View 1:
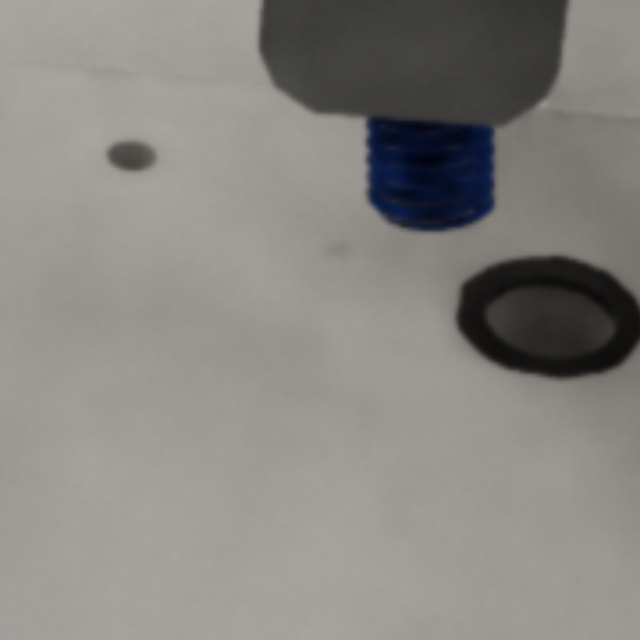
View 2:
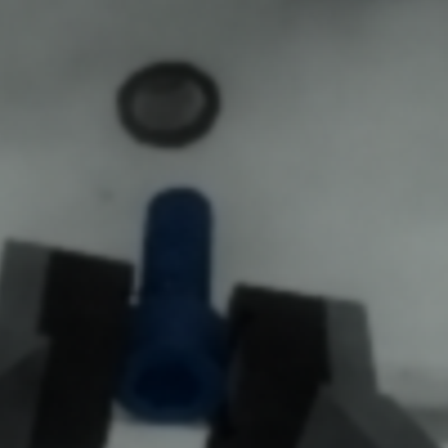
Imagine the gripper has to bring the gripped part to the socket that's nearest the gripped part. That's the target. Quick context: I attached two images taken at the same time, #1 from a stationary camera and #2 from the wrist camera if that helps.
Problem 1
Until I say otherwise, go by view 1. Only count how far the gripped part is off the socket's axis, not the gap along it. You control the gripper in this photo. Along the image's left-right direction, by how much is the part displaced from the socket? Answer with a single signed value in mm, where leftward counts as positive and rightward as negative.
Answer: +8.8 mm
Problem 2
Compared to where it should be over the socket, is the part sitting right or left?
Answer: left
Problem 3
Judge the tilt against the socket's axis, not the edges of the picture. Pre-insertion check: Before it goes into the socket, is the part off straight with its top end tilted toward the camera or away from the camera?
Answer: Its top end is tilted 7° away from the camera.
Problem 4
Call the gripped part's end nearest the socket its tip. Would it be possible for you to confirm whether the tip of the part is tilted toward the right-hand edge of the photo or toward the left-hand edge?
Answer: It is tilted toward the right-hand edge.
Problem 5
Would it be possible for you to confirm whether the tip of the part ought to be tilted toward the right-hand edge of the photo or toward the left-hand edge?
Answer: It ought to be tilted toward the left-hand edge.
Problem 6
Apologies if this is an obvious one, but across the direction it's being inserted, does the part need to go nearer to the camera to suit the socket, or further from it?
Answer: further
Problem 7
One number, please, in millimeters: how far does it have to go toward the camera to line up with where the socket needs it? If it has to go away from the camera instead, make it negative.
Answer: -2.6 mm
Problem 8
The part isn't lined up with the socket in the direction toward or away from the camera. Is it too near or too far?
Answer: Too near
